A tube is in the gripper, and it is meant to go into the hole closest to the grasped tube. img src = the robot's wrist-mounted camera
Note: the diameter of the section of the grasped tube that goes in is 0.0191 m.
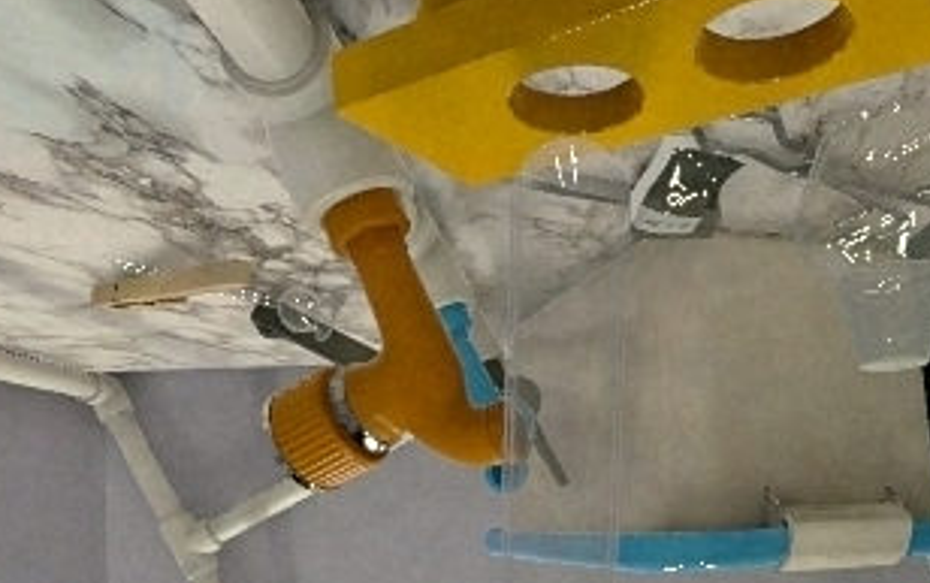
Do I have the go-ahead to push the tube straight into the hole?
No. Swing the tube's rear end 4 deg right and 5 deg towards the camera, pivoting on its leading end. Then slide it straight in.
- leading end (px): [573, 142]
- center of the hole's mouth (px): [576, 103]
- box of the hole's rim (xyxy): [508, 66, 643, 133]
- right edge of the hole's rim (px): [645, 99]
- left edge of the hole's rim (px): [508, 106]
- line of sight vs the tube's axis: 71 deg
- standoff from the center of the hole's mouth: 6.1 mm
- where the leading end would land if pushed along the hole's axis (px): [572, 105]
